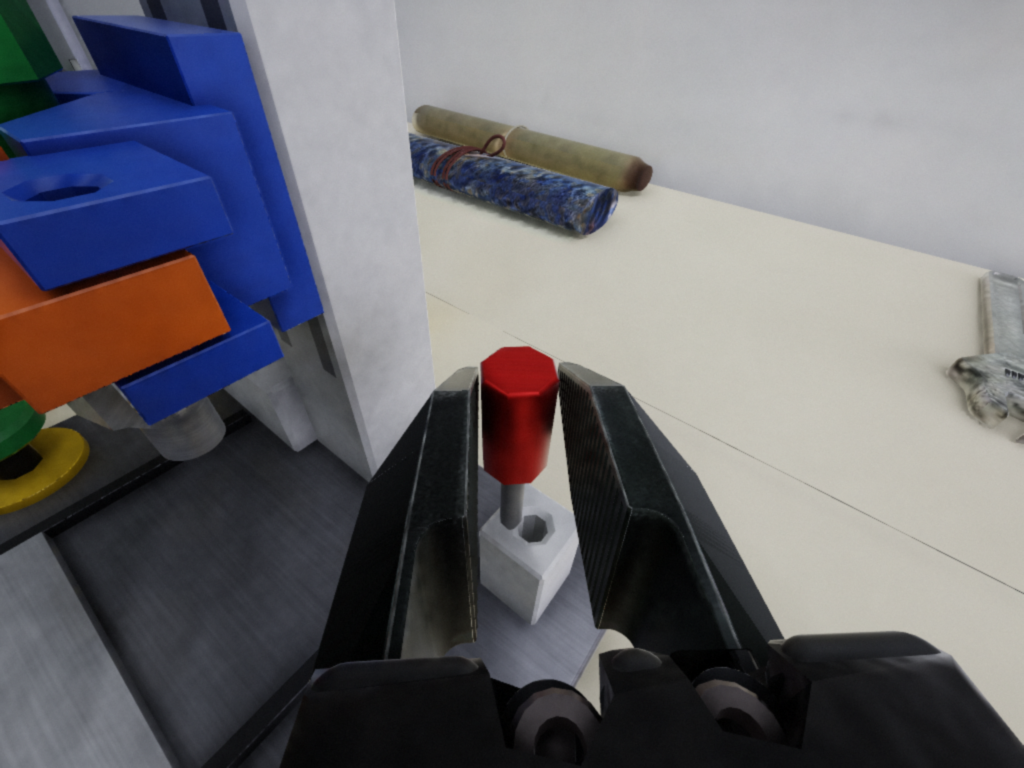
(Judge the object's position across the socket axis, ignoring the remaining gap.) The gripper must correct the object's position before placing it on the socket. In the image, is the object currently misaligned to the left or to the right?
To the left
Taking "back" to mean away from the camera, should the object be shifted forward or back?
back
